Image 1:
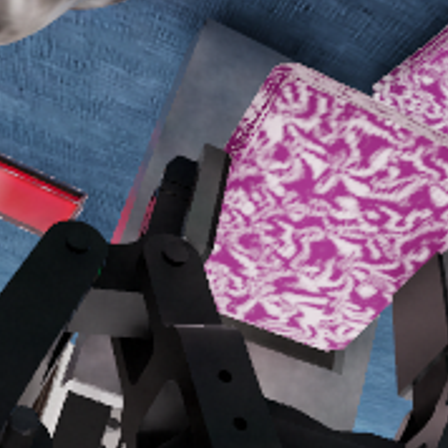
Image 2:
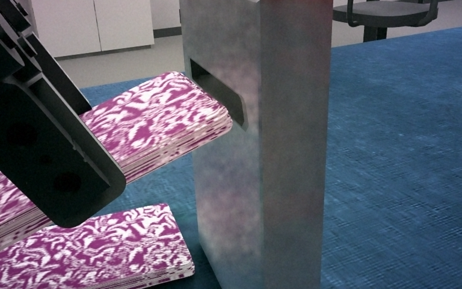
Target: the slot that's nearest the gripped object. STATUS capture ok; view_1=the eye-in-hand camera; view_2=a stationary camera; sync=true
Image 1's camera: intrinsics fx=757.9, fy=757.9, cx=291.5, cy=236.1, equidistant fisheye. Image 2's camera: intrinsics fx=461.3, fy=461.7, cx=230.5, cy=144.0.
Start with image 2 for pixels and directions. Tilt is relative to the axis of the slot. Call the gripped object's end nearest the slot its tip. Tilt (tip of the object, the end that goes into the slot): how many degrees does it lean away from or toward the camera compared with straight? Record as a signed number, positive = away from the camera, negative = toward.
-2°

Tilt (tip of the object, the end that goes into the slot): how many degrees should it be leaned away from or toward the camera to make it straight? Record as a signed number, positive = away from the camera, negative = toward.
2°

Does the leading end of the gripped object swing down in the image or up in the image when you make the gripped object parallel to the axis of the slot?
Down

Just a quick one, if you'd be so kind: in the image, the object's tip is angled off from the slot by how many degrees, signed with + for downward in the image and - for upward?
-18°

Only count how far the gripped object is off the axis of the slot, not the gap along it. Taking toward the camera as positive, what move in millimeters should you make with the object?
-3 mm

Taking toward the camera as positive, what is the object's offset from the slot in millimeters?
3 mm
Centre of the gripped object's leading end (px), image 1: (243, 315)
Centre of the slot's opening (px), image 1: (245, 324)
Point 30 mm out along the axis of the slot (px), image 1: (288, 305)
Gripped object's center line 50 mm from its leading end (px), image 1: (321, 221)
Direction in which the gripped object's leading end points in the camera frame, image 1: [-0.44, 0.55, 0.71]
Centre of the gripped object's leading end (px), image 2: (204, 93)
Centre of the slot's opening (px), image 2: (212, 86)
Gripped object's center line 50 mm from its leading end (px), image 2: (71, 159)
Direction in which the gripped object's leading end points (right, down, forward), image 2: [0.87, -0.46, 0.20]
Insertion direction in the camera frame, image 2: [0.94, -0.17, 0.28]
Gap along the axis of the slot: 4 mm
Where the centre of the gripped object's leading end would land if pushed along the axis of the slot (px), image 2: (215, 91)
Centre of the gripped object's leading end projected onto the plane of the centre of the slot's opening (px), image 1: (238, 317)
